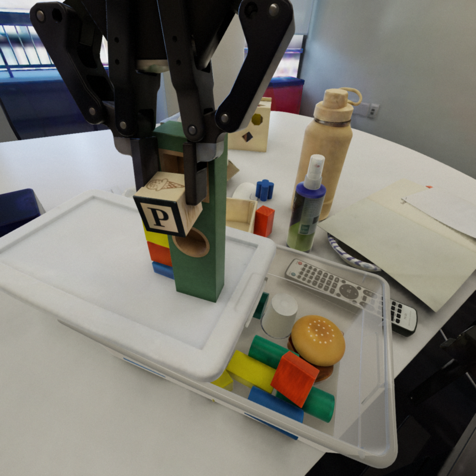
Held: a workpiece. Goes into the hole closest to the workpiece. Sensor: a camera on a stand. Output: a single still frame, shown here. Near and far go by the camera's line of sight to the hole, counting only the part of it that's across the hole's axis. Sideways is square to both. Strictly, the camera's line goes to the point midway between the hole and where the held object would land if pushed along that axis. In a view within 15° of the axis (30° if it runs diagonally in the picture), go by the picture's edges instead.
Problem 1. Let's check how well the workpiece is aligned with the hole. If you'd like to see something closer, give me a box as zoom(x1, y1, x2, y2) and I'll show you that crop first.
zoom(130, 120, 250, 240)
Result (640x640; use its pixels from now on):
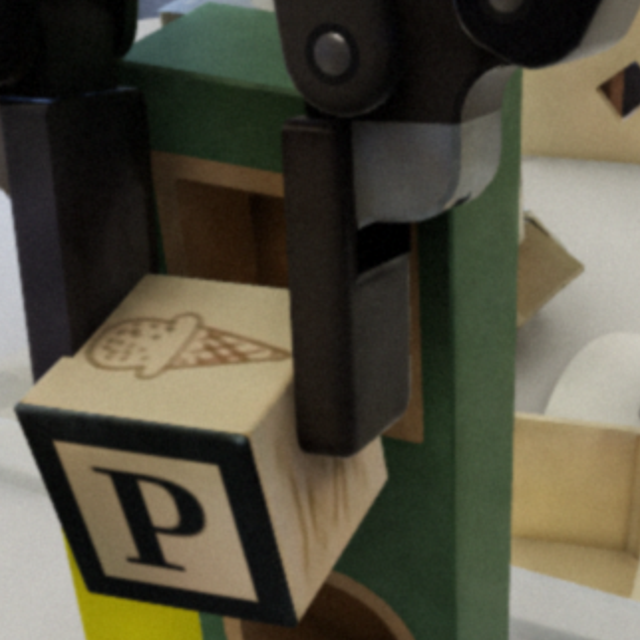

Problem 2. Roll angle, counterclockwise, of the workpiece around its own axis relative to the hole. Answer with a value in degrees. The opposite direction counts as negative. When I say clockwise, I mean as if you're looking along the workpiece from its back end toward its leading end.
5

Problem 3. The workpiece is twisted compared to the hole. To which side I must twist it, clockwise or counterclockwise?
Clockwise

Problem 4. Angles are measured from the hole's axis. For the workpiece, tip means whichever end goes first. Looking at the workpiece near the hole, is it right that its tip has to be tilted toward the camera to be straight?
No

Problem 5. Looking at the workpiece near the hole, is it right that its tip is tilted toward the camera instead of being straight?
Yes
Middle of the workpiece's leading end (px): (271, 377)
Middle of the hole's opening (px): (291, 302)
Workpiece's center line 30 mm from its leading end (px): (159, 517)
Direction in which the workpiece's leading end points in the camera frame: [0.29, -0.67, 0.68]
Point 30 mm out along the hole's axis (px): (181, 409)
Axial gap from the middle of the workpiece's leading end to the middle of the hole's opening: 13.2 mm
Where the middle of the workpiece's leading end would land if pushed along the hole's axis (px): (315, 332)
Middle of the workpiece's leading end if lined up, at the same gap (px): (246, 346)
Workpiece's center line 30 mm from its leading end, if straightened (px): (153, 500)
